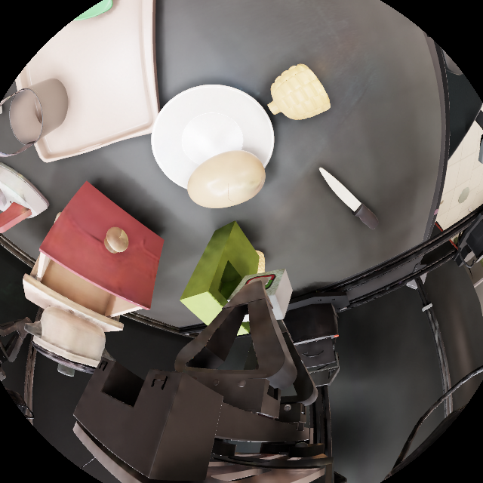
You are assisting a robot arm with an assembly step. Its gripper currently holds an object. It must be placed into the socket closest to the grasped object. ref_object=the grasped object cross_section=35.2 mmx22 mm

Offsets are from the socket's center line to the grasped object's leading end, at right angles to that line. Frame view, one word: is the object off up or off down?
down

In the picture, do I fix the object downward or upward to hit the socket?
Fix it upward in the picture.

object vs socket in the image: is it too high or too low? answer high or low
low

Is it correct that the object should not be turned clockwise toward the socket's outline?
Yes

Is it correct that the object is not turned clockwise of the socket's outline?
No

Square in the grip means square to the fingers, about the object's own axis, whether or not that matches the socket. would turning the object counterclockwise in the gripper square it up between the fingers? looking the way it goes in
yes

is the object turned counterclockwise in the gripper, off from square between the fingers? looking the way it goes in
no

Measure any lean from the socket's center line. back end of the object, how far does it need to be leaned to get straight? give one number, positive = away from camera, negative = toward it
+3°

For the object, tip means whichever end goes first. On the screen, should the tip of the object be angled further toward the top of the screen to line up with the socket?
No

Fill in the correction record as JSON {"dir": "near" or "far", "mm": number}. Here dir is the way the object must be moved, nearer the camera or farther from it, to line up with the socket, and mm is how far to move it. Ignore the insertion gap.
{"dir": "far", "mm": 4}

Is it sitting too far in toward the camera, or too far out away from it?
Too far in toward the camera
